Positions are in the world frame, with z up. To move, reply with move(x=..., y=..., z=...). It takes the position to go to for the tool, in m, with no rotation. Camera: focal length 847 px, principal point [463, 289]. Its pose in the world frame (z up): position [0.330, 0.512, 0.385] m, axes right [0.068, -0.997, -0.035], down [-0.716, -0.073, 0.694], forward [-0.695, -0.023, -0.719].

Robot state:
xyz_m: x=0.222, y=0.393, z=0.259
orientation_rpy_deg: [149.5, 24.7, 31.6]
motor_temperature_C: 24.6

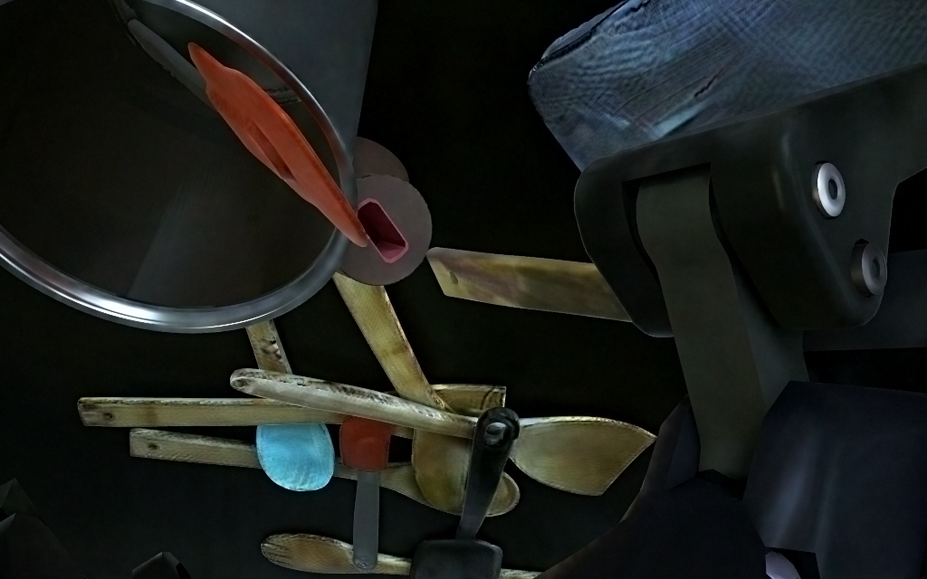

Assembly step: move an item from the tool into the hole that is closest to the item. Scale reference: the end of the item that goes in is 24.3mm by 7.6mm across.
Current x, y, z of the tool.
x=0.222, y=0.393, z=0.259

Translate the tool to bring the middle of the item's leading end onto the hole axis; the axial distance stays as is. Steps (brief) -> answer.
Now at x=0.222, y=0.393, z=0.259
Move by x=0.018, y=0.020, z=-0.002
x: 0.222 + 0.018 = 0.240
y: 0.393 + 0.020 = 0.413
z: 0.259 - 0.002 = 0.257
=> move(x=0.240, y=0.413, z=0.257)

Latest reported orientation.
[149.5, 24.7, 31.6]
